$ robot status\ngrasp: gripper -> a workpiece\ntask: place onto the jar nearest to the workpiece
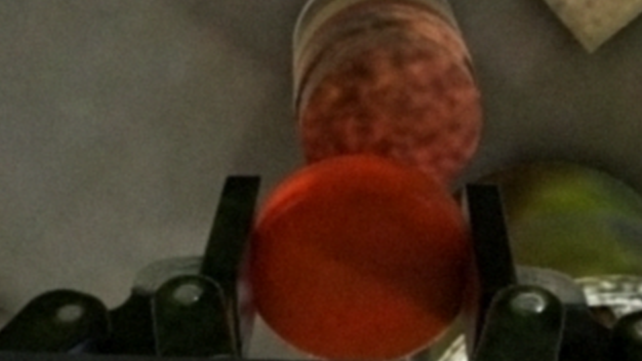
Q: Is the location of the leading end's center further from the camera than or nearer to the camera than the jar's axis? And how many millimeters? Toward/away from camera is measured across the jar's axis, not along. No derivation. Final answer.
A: Further, 8.1 mm
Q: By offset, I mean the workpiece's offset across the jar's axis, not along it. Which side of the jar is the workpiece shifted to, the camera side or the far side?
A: The far side, 8.1 mm.
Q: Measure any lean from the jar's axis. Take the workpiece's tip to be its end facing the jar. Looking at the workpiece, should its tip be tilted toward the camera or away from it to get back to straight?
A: toward
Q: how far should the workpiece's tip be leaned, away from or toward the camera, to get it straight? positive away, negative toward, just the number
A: -3°
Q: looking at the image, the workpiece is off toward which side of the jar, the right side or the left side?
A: the left side
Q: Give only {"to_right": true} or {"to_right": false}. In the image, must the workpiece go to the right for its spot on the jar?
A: {"to_right": true}
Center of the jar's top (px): (391, 129)
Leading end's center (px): (360, 251)
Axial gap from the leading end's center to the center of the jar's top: 30.5 mm
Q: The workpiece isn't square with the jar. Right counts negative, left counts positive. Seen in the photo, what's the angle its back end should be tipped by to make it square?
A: -7°
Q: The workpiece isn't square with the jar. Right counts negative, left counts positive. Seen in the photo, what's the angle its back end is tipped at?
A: 7°
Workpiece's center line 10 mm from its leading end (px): (358, 280)
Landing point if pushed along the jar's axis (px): (346, 172)
